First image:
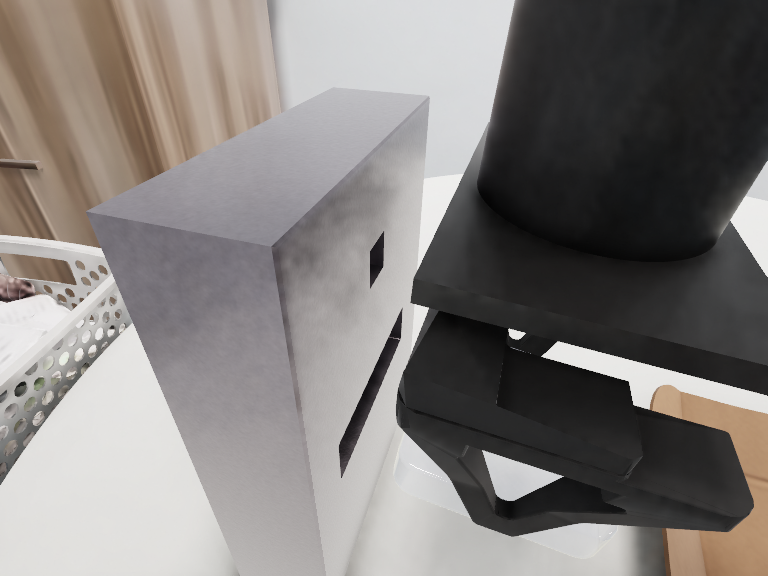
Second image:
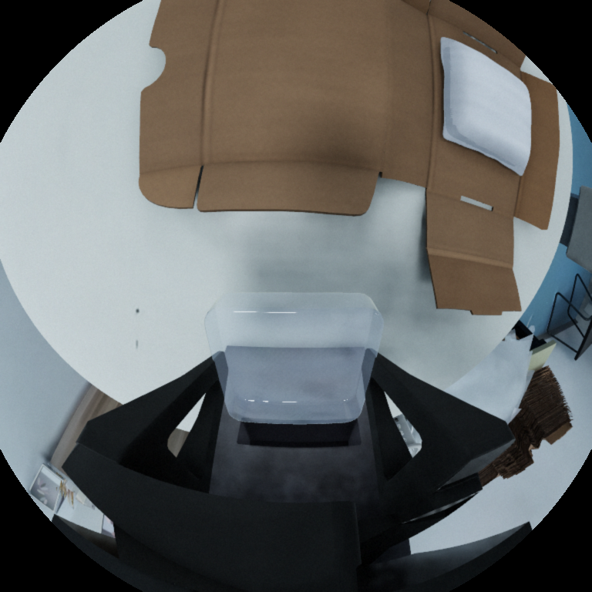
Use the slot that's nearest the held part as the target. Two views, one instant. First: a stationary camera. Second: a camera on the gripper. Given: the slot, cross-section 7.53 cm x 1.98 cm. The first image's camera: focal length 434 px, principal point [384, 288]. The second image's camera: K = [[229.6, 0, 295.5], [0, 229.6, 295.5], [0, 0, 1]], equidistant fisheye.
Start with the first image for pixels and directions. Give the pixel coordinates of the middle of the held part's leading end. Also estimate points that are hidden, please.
[416, 395]
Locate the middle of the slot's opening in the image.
[376, 381]
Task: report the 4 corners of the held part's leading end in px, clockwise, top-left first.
[437, 329], [431, 354], [390, 478], [396, 453]
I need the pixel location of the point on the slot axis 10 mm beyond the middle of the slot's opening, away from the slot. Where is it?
[400, 387]
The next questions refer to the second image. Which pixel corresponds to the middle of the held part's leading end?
[294, 413]
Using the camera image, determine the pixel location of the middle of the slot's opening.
[299, 433]
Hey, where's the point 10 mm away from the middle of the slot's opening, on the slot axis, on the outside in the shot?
[299, 426]
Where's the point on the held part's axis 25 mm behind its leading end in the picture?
[294, 384]
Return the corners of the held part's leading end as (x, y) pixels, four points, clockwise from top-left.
[241, 400], [347, 401], [352, 422], [236, 421]
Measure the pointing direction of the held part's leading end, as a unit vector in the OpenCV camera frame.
[0.00, 0.91, 0.41]
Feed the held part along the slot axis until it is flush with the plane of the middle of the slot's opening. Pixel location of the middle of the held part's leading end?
[294, 425]
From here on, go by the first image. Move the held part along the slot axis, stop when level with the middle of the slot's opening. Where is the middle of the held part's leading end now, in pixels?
[378, 385]
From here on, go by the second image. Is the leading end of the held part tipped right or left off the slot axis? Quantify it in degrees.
0°
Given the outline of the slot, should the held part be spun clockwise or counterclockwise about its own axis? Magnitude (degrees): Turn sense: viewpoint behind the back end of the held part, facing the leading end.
1° clockwise
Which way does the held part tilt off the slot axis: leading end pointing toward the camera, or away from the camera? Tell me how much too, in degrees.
6° toward
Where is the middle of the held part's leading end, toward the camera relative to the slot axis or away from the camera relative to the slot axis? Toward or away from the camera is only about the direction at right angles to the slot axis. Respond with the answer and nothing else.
Away
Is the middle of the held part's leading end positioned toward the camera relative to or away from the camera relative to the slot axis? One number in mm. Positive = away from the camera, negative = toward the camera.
6
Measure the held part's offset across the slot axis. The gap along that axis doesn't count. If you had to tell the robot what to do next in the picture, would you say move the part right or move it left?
I'd say move it right.
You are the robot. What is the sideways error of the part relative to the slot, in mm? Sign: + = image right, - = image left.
-3 mm
